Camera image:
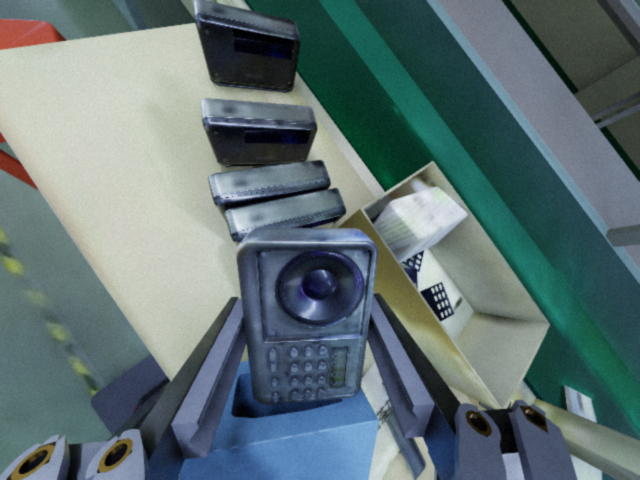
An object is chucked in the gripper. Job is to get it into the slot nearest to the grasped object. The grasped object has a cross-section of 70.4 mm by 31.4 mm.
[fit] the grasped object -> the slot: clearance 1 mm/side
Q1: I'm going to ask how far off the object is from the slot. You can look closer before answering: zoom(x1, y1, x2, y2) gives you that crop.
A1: zoom(140, 150, 470, 480)
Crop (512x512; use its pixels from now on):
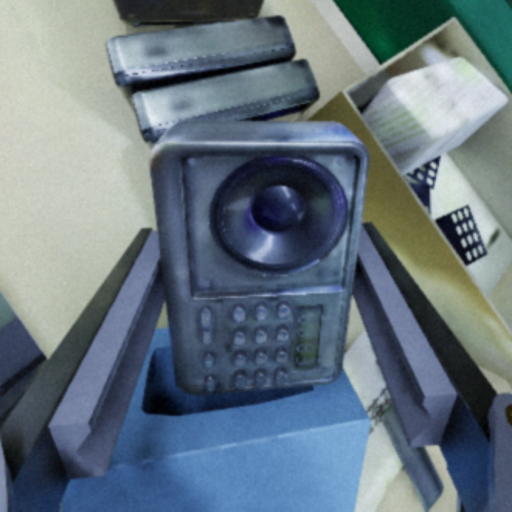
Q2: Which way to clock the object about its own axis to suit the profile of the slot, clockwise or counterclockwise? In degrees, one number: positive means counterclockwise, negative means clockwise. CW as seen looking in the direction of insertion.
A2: 9
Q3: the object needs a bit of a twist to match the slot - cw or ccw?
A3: ccw
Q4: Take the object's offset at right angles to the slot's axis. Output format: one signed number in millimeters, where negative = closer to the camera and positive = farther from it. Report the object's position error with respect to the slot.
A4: 1.4
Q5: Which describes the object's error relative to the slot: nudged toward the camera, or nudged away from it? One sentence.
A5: It's nudged away from the camera.
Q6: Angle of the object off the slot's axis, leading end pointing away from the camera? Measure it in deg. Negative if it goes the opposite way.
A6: 12
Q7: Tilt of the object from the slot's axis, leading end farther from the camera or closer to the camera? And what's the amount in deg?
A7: farther, 12°
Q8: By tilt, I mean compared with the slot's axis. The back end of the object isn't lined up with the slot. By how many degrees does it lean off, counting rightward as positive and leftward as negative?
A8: -6°
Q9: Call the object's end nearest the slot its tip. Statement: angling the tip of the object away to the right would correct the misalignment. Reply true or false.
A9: false
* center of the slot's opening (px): (231, 370)
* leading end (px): (259, 359)
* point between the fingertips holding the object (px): (259, 231)
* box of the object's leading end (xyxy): [186, 329, 330, 397]
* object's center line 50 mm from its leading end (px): (260, 271)
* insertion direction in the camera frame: [-0.13, 0.99, 0.10]
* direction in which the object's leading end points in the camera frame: [-0.03, 0.95, 0.30]
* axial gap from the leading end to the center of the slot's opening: 5.8 mm
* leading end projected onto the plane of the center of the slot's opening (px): (258, 370)
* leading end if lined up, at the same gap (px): (233, 358)
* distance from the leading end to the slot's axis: 12.2 mm
